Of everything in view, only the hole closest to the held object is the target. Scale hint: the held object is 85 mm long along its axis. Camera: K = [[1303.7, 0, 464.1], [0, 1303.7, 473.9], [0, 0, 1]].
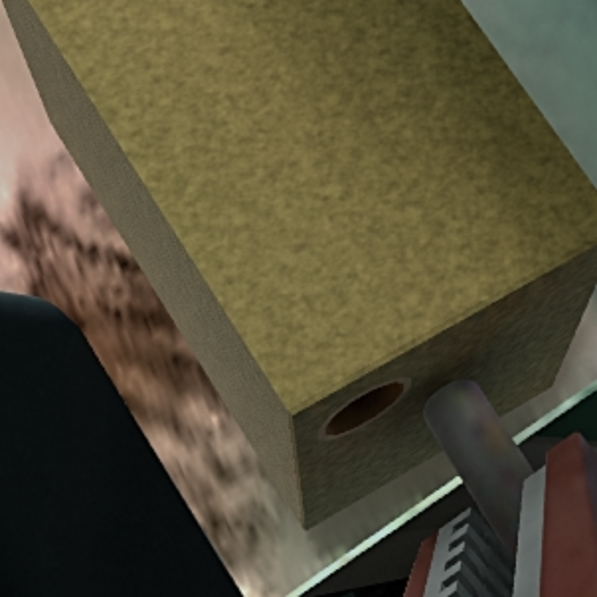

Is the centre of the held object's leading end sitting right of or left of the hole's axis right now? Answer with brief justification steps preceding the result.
Leading end at [442, 389], hole at [364, 408]
Gap along the axis ≈ 0.7 mm
Pushed straight in, it lands at [438, 383]
Its miss has a component of 75.1 px right
Scale that way ≈ 10.16 px/mm
Offset = 75.1 / 10.16 = 7.4 mm
Final answer: Right
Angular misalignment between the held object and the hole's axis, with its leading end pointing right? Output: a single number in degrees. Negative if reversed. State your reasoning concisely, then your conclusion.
Leading end at [442, 389]
10 mm back along its center line: [497, 470]
If it were straight, that would be at [496, 470]
The difference has a component of 1.1 px right
At about 10.04 px/mm, that's 1.1 / 10.04 = 0.1 mm
Its tail end leans asin(0.1 / 10) = 1° that way, so its leading end points left
Final answer: -1
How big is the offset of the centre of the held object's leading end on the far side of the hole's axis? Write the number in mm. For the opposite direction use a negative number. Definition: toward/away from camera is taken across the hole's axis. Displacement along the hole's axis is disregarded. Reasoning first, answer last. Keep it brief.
Leading end at [442, 389], hole at [364, 408]
Gap along the axis ≈ 0.7 mm
Pushed straight in, it lands at [438, 383]
Its miss has a component of 19.3 px away from the camera
Scale that way ≈ 2.74 px/mm
Offset = 19.3 / 2.74 = 7.0 mm
Final answer: +7.0
